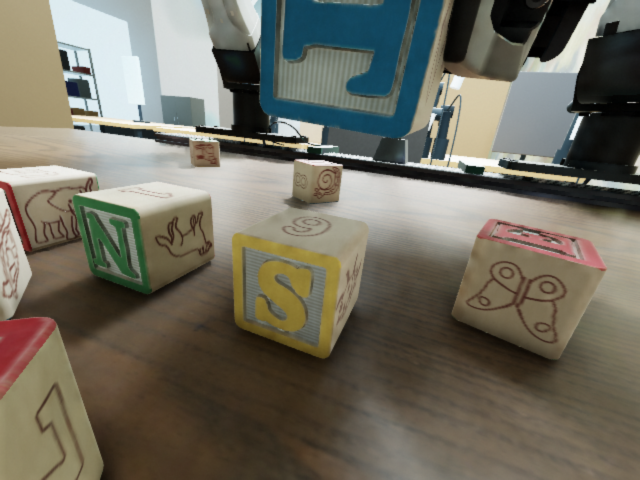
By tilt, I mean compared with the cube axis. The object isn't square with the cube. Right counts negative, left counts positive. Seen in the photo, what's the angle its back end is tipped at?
-2°

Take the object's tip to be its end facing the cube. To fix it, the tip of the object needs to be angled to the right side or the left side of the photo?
It needs to be angled to the right side.

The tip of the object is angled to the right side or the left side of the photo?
It is angled to the left side.

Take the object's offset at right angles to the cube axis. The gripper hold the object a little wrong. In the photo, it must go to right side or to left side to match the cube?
Left side

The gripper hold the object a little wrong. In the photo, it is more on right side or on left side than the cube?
Right side

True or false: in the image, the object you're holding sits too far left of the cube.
False

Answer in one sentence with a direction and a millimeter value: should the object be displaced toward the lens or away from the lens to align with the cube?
It should be displaced 5 mm away from the lens.

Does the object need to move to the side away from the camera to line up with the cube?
Yes

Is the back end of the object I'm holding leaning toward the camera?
Yes.
